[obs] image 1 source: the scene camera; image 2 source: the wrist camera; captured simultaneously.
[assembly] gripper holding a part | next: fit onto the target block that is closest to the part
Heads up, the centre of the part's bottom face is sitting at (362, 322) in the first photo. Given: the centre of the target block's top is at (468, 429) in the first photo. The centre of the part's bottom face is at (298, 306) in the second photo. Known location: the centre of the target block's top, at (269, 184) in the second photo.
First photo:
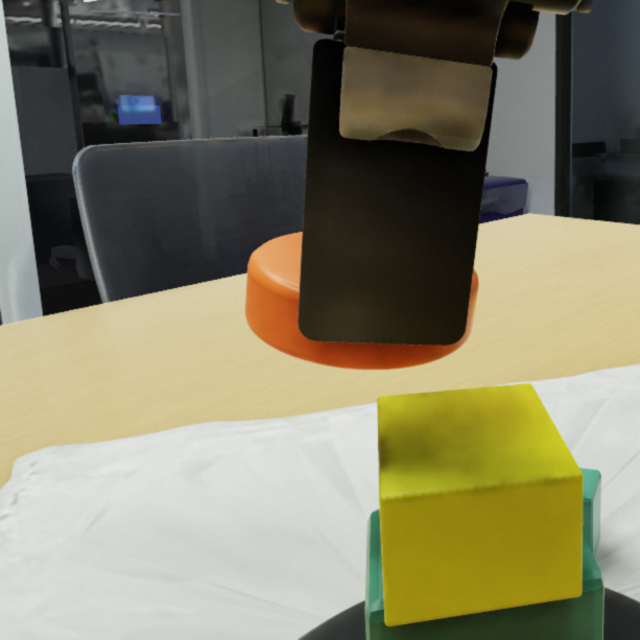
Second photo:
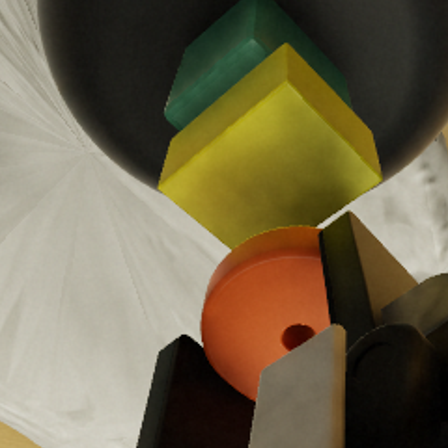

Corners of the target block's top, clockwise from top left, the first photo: (375, 395), (532, 381), (585, 473), (377, 497)
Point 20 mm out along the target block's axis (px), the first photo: (466, 312)
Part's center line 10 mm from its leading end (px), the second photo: (299, 336)
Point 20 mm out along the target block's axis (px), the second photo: (267, 246)
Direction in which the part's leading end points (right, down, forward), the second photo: [0.03, -0.44, 0.90]
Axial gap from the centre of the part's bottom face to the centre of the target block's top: 17.4 mm
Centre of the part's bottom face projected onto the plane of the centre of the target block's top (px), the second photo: (297, 250)
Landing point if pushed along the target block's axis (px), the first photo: (367, 421)
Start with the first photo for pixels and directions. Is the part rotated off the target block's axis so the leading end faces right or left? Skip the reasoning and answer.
Left
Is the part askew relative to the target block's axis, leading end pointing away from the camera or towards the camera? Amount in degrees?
7° away
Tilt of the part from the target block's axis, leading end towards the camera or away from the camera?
Away
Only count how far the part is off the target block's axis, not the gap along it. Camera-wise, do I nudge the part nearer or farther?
nearer
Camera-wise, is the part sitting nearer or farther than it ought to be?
farther
